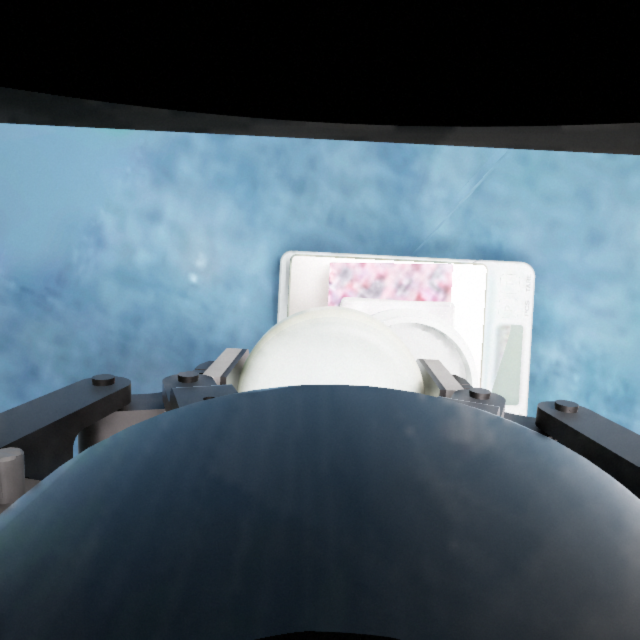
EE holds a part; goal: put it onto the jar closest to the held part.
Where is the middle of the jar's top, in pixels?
(408, 385)
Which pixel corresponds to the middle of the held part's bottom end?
(330, 394)
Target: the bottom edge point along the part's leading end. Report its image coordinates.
(330, 478)
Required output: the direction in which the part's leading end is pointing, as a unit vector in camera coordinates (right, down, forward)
[0.02, -0.16, 0.99]
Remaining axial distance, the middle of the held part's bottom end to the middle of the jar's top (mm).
Unclear from nearly end-on: roughly 2 to 20 mm. A look from the side would settle it.
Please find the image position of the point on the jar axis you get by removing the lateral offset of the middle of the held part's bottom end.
(411, 388)
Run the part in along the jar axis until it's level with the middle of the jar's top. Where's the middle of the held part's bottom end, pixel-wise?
(330, 391)
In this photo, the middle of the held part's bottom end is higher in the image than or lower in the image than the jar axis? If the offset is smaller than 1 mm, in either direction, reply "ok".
lower
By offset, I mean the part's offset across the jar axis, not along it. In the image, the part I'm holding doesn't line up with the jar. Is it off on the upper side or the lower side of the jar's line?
lower
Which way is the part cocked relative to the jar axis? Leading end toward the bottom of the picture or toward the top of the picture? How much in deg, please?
8° up
